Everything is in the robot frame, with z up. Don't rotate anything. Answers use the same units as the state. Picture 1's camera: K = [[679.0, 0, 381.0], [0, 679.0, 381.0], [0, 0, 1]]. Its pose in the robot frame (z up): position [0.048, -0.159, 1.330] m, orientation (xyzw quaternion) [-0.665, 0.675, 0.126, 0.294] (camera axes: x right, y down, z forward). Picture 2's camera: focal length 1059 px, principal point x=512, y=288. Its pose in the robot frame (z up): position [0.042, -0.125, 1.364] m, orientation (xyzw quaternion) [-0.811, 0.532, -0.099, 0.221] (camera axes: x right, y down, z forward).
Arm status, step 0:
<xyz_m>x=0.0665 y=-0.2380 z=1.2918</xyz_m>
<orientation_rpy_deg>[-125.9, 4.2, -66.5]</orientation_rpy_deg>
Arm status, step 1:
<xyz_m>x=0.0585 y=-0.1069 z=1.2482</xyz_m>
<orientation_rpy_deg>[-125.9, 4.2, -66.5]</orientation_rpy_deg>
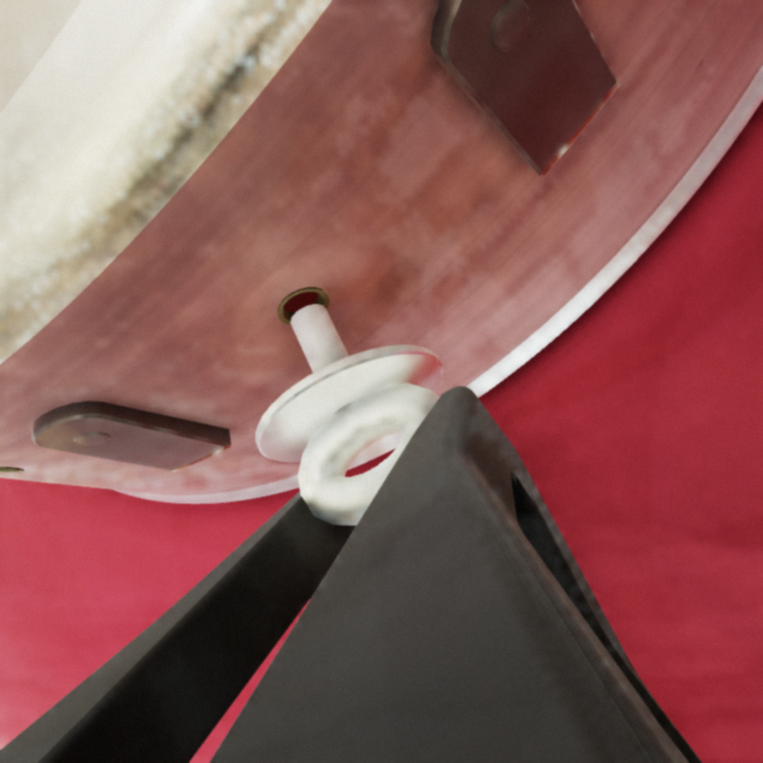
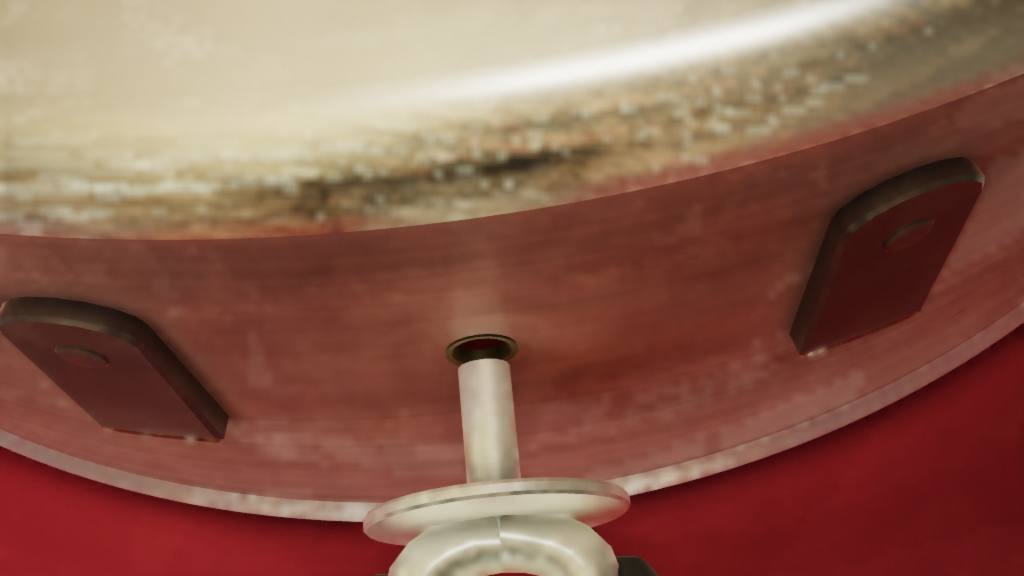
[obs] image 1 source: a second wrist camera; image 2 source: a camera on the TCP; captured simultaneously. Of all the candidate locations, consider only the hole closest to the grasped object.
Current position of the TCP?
x=0.0585 y=-0.1069 z=1.2482

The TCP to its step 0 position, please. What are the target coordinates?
x=0.0665 y=-0.2380 z=1.2918

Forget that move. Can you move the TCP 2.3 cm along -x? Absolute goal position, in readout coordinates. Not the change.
x=0.0355 y=-0.1069 z=1.2482

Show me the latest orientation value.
[-125.9, 4.2, -66.5]
